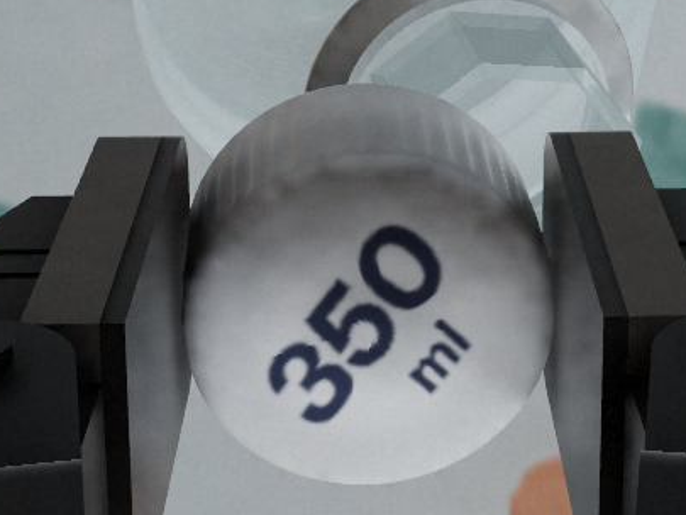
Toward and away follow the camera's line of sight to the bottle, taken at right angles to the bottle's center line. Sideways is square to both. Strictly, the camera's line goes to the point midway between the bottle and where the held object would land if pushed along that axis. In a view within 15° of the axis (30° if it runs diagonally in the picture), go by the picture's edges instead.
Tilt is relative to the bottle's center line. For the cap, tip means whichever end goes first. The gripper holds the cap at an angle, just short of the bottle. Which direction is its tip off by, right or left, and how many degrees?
Right, 5.4 degrees
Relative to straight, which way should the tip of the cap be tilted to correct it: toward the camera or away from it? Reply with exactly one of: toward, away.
toward
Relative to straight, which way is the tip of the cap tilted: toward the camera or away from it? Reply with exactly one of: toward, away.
away
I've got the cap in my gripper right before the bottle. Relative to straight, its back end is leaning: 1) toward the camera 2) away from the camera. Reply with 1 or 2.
1
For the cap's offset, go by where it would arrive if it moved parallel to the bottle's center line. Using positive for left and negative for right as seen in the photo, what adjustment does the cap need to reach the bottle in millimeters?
-14 mm
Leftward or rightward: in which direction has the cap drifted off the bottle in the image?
Leftward
